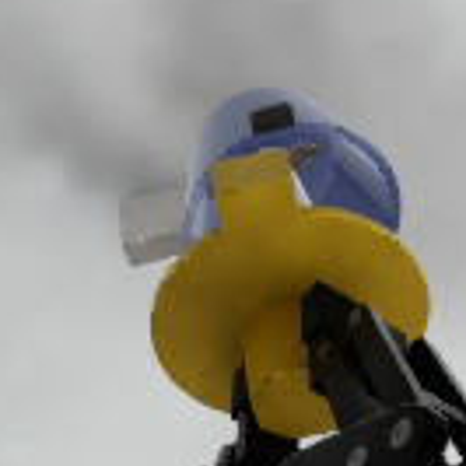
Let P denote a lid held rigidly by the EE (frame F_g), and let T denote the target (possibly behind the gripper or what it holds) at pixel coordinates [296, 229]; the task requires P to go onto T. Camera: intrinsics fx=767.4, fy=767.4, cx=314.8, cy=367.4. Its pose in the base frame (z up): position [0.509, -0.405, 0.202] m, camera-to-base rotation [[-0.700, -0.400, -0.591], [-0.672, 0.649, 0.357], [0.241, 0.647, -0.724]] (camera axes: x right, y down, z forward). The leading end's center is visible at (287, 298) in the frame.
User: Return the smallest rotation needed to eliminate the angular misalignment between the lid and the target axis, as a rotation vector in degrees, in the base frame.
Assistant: [7, -1, 0]
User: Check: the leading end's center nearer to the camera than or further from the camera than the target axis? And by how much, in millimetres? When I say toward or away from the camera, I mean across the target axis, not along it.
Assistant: 9 mm nearer
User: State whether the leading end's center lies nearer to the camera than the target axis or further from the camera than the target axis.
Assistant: nearer
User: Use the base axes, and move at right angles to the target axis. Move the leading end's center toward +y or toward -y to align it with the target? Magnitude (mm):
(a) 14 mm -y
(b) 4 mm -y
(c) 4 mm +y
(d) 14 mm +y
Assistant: b
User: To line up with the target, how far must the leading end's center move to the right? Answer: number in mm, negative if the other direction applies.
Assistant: 9
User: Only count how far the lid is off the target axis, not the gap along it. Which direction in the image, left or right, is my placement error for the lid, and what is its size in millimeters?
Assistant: Left, 9 mm
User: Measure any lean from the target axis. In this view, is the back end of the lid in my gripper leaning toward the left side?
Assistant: Yes
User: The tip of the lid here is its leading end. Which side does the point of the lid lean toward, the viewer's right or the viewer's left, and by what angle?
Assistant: The viewer's right, 7°
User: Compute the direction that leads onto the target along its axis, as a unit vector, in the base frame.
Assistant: [0.00, 0.00, -1.00]
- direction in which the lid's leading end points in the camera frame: [-0.14, -0.72, 0.68]
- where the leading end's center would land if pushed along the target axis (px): (257, 218)
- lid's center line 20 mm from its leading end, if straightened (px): (305, 347)
